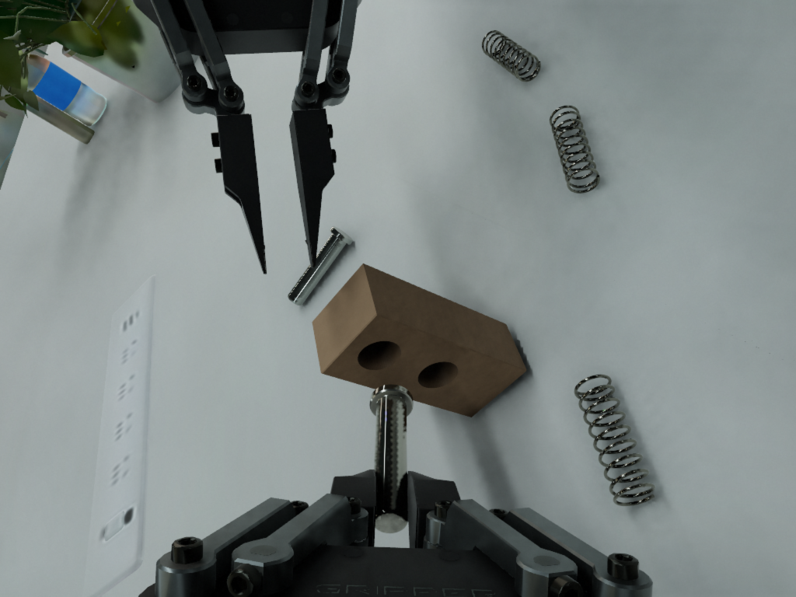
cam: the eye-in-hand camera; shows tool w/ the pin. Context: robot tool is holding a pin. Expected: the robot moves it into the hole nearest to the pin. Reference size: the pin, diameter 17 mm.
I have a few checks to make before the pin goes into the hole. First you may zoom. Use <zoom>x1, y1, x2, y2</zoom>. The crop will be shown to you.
<zoom>240, 300, 510, 570</zoom>
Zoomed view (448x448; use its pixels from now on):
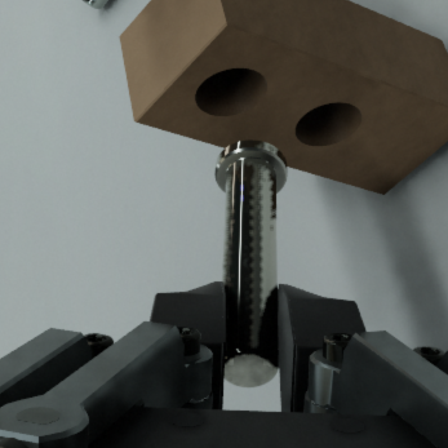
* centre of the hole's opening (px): [231, 92]
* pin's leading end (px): [251, 166]
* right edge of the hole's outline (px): [267, 83]
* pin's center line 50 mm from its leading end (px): [248, 336]
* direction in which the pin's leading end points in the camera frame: [0.00, -0.55, 0.84]
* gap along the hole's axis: 19 mm
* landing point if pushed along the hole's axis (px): [235, 105]
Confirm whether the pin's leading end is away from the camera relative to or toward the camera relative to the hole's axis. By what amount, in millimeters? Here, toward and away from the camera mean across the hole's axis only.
away, 5 mm
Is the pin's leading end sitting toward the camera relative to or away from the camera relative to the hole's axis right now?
away
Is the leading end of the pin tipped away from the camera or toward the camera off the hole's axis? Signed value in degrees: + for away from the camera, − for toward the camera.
15
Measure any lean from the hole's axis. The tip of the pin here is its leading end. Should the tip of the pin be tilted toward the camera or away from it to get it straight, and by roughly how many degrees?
Toward the camera, 15°
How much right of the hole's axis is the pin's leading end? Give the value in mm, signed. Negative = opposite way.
0
